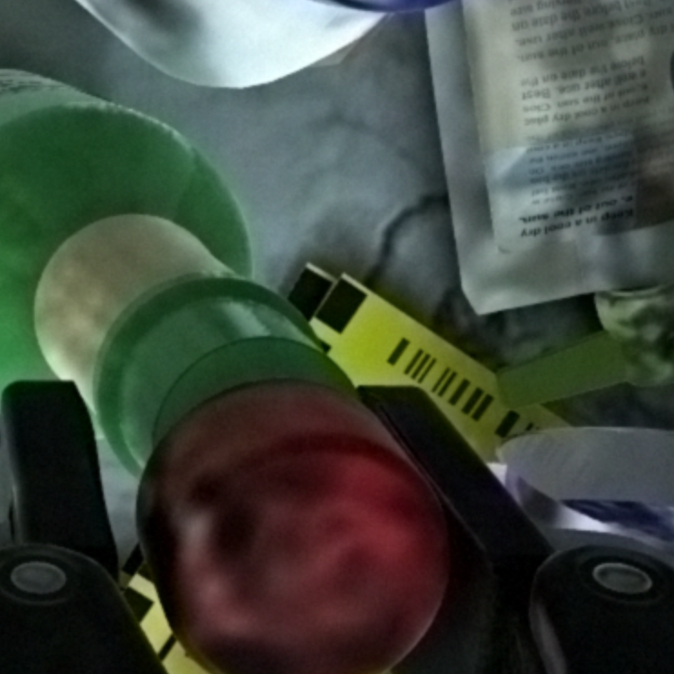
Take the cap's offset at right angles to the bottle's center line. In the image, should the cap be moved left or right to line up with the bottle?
Right
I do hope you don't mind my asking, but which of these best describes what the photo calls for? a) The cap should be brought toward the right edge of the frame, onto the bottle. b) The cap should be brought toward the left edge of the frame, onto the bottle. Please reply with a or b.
a
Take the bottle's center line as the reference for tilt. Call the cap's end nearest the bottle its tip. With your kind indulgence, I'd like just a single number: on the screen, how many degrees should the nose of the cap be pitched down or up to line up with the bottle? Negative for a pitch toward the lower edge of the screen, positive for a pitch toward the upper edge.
-8°
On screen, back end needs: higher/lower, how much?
Higher, 8°
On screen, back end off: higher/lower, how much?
Lower, 8°
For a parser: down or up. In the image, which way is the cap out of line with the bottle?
down
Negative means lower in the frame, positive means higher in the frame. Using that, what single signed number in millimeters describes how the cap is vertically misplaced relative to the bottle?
-1.8 mm
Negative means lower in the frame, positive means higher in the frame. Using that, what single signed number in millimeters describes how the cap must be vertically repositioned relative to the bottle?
+1.8 mm
